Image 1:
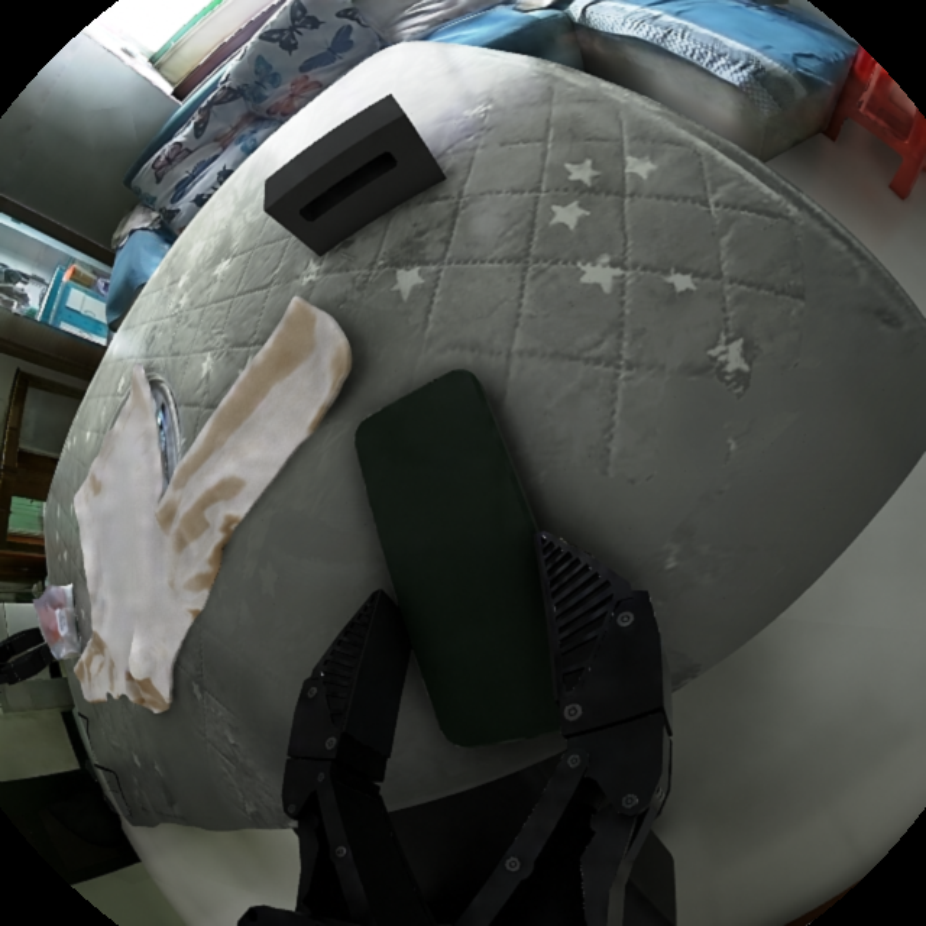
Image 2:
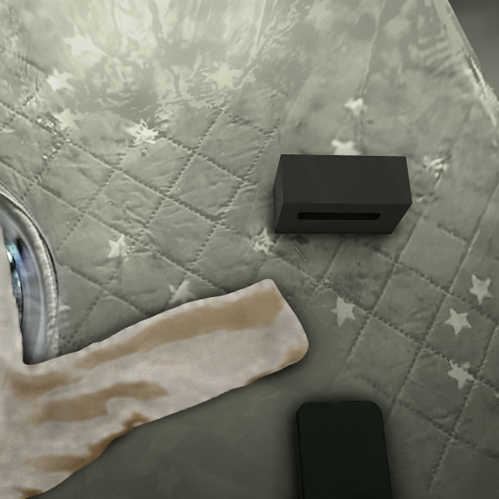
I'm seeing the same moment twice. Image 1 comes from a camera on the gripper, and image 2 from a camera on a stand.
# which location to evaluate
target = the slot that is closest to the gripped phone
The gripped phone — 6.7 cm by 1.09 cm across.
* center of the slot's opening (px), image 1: (346, 187)
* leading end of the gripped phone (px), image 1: (409, 396)
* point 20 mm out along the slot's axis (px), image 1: (350, 202)
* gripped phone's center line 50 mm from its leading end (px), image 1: (440, 496)
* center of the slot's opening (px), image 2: (338, 216)
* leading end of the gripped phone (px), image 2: (337, 402)
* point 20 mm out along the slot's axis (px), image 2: (340, 238)
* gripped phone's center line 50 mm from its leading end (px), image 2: (343, 469)
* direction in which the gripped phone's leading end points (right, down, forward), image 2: [-0.04, -0.91, 0.41]
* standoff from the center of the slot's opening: 148.1 mm
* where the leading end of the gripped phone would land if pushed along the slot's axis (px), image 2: (323, 228)
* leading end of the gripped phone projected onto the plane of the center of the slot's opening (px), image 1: (357, 216)
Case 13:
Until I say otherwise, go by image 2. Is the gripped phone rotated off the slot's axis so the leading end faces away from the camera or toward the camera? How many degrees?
away, 1°
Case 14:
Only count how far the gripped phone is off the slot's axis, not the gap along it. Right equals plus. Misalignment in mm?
-13.7 mm
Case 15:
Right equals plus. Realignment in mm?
13.7 mm
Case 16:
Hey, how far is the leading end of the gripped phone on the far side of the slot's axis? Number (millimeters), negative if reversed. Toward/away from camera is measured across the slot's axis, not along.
22.3
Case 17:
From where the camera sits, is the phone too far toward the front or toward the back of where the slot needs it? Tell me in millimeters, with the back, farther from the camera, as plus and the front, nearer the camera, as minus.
+22.3 mm
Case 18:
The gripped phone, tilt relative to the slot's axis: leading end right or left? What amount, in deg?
left, 1°
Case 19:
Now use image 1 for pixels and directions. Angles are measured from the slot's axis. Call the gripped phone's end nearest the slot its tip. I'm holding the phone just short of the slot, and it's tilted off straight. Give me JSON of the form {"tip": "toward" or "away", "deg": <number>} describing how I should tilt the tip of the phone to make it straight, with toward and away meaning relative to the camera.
{"tip": "toward", "deg": 2}
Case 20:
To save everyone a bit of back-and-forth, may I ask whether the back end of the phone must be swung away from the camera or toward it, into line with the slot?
Away
